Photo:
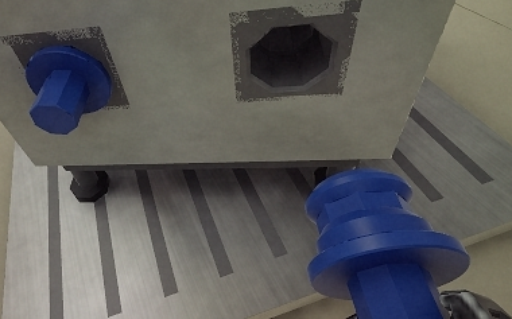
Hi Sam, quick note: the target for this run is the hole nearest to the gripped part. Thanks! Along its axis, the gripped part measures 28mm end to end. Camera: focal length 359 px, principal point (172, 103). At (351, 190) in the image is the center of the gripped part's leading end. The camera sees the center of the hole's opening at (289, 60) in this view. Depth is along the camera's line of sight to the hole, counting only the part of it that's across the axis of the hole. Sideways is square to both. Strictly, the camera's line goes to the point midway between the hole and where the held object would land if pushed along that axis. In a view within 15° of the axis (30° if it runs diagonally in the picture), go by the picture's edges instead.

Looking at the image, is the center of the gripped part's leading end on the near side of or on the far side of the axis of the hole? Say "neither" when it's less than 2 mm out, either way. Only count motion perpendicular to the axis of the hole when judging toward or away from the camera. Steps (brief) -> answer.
Leading end at (351, 190), hole at (289, 60)
Gap along the axis ≈ 32.2 mm
Pushed straight in, it lands at (320, 76)
Its miss has a component of 22.4 px to the far side
Scale that way ≈ 3.03 px/mm
Offset = 22.4 / 3.03 = 7.4 mm
Answer: far side
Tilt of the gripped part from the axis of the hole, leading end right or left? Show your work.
Leading end at (351, 190)
20 mm back along its center line: (399, 309)
If it were straight, that would be at (384, 309)
The difference has a component of 15.0 px right
At about 7.61 px/mm, that's 15.0 / 7.61 = 2.0 mm
Its back end leans asin(2.0 / 20) = 6° that way, so its leading end points left
Answer: left
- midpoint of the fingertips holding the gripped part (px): (398, 305)
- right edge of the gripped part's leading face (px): (402, 180)
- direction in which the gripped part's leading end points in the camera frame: [0.00, -0.71, 0.71]
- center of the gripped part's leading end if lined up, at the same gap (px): (312, 174)
